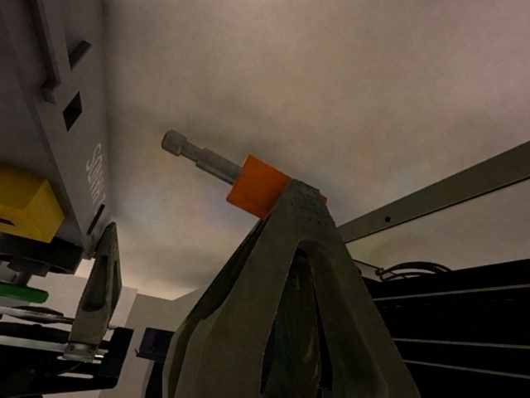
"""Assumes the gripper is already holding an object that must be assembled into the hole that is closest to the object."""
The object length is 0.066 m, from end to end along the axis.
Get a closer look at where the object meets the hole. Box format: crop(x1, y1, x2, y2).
crop(0, 0, 260, 260)
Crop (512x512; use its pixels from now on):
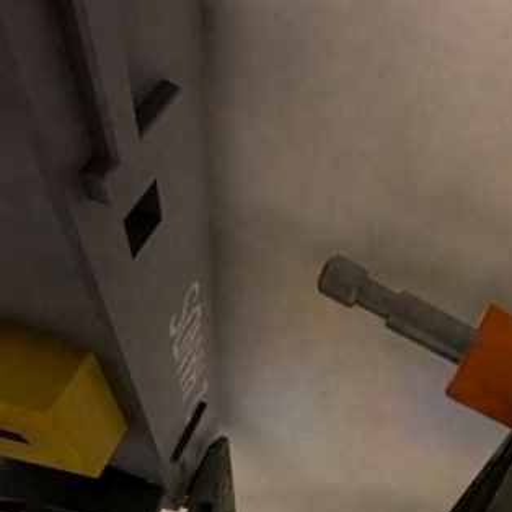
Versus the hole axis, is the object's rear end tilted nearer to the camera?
Yes
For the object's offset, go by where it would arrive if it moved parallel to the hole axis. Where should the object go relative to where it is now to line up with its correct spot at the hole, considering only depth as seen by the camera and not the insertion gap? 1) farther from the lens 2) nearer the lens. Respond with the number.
2
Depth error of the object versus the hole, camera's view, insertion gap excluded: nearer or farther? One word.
farther
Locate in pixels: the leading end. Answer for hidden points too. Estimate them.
[326, 271]
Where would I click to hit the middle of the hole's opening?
[143, 219]
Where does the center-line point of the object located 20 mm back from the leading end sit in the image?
[426, 325]
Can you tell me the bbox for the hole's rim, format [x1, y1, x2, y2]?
[122, 177, 161, 260]
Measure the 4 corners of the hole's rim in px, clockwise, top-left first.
[155, 177], [161, 218], [132, 260], [122, 220]
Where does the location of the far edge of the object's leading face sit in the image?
[331, 274]
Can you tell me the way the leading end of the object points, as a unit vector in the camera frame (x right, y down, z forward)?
[-0.87, -0.46, -0.19]
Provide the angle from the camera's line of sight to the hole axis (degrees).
71°
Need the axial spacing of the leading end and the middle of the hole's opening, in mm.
26.4 mm
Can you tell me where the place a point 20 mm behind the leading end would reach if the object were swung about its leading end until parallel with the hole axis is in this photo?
[430, 314]
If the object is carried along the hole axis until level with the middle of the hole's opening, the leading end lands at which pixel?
[161, 203]
